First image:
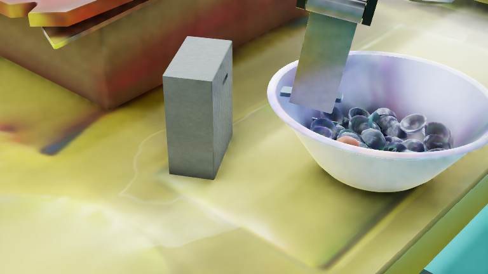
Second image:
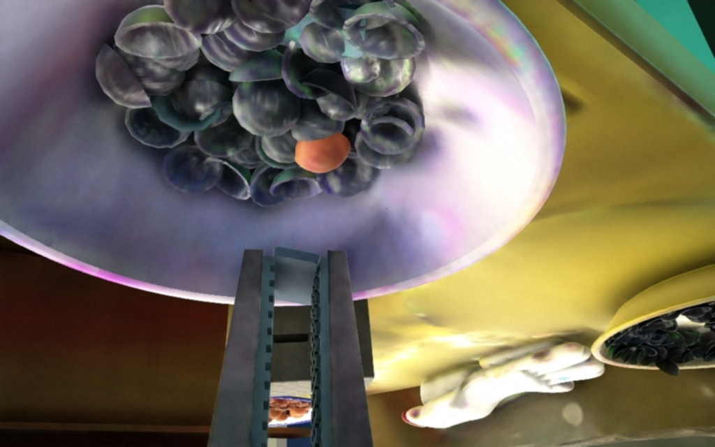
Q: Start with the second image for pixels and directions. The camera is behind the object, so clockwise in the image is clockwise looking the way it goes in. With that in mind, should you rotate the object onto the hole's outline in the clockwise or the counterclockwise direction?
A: Rotate it in the counterclockwise direction.

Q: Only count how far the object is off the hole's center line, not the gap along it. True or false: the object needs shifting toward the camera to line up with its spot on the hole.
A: True

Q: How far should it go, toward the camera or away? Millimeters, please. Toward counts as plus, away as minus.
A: +3 mm

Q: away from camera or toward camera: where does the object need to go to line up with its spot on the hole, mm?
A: toward camera, 3 mm

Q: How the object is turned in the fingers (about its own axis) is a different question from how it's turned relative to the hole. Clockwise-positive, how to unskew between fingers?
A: -10°

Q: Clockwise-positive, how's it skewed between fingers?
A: +10°
